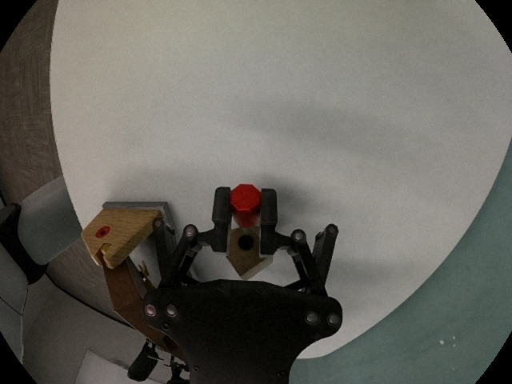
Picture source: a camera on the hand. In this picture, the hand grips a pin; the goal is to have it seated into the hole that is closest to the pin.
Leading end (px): (247, 228)
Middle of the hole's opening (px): (245, 242)
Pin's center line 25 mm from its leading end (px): (246, 217)
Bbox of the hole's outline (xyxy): [238, 235, 253, 249]
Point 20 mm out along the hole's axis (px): (242, 232)
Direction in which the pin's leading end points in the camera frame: [-0.02, 0.46, 0.89]
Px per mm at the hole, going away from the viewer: 1.2
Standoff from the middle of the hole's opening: 0.0056 m
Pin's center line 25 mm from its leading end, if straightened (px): (242, 213)
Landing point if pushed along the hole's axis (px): (248, 231)
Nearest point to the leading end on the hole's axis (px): (245, 239)
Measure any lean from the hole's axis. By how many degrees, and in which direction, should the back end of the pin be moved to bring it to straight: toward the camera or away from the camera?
8°, away from the camera
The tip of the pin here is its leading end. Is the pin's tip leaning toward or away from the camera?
It's leaning away from the camera.
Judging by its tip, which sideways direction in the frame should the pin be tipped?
Right
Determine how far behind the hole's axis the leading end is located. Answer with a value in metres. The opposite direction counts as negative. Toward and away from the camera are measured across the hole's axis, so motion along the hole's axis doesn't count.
+0.0080
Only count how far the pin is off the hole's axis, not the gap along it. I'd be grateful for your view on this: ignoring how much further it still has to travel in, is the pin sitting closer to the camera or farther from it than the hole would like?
farther
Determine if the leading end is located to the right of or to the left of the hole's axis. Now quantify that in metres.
0.0041 m right
